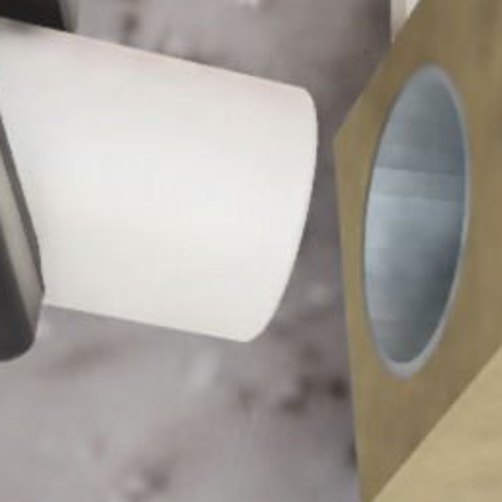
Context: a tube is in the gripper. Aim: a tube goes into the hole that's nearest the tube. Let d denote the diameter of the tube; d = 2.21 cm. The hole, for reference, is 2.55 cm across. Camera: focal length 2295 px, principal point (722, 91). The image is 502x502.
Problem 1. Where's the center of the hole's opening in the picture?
(412, 218)
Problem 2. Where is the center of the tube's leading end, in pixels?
(277, 215)
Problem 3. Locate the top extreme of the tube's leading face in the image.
(306, 89)
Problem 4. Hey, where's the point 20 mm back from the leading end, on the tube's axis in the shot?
(42, 164)
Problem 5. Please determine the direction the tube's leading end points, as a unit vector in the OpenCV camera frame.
[0.90, 0.23, 0.38]
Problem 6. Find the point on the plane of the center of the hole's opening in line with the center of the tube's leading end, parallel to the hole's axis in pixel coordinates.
(413, 227)
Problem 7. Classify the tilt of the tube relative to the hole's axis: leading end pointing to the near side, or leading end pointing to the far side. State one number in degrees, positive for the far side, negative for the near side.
-4
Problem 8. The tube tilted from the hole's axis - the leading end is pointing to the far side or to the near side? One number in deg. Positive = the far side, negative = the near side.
-4
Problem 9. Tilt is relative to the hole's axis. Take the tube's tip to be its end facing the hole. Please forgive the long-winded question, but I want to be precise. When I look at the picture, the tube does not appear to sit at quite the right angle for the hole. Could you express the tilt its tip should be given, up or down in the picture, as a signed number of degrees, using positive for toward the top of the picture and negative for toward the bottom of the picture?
+7°
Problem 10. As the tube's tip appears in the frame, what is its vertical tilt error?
Tip tilted down
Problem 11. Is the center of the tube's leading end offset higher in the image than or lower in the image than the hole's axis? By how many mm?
Lower, 0.8 mm
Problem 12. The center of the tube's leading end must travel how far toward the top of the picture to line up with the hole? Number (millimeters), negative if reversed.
0.8
